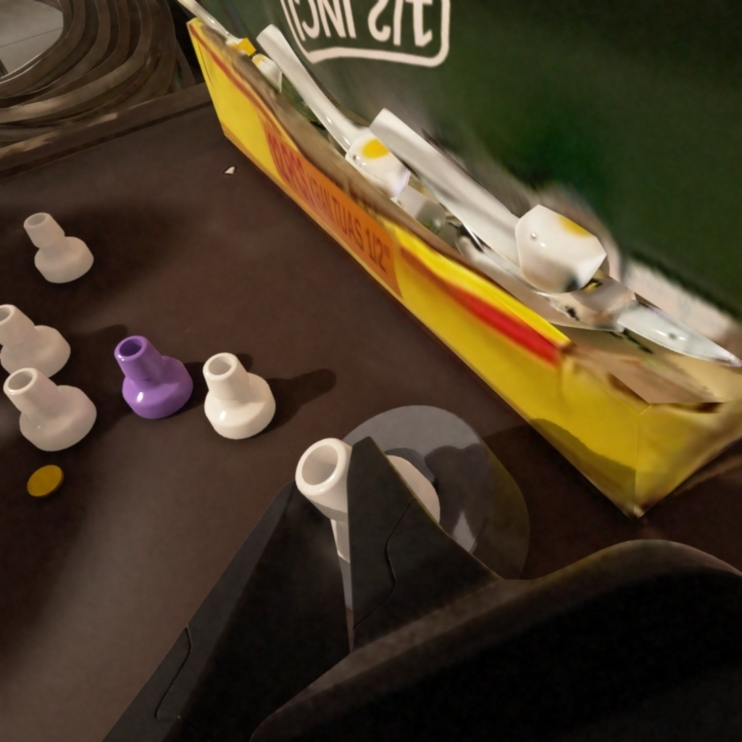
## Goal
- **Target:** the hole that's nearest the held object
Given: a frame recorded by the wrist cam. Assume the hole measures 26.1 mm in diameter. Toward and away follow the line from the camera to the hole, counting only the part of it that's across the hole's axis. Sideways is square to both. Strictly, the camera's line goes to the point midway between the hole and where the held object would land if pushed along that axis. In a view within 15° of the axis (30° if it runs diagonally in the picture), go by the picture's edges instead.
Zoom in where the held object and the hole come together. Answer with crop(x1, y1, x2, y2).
crop(190, 410, 490, 710)
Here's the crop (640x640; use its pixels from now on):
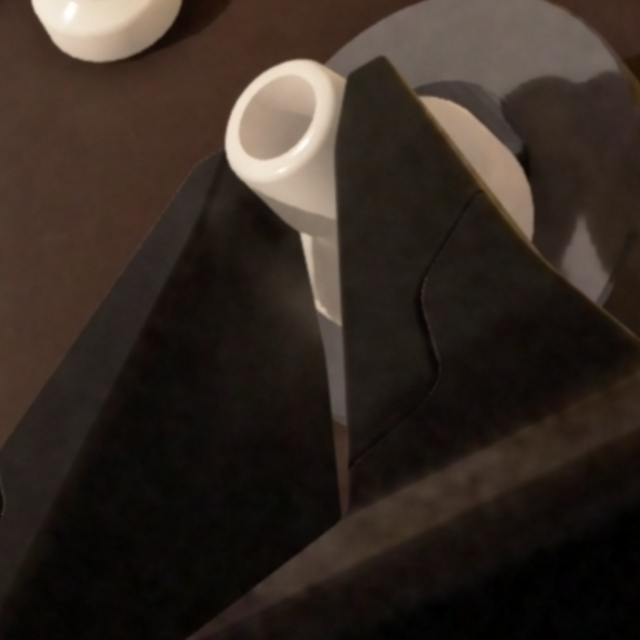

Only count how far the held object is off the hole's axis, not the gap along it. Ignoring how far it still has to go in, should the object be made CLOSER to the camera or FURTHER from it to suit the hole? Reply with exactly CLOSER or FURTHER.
FURTHER

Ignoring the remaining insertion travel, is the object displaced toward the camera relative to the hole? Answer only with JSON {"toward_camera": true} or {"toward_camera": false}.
{"toward_camera": true}

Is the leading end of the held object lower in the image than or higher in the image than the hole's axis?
Lower

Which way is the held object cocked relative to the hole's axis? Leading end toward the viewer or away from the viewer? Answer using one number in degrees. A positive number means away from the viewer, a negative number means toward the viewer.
1

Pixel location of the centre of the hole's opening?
(423, 184)

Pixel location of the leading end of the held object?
(429, 236)

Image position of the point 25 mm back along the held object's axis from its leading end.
(297, 132)

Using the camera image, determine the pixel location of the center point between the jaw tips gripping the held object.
(315, 152)

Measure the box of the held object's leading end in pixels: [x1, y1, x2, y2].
[331, 129, 536, 354]

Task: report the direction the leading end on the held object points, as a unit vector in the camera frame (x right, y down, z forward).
[0.51, 0.56, 0.65]

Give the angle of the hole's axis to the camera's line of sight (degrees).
40°

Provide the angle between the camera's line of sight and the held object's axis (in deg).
37°

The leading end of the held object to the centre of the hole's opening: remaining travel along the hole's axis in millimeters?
3 mm

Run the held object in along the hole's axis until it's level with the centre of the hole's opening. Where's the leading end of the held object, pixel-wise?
(443, 246)
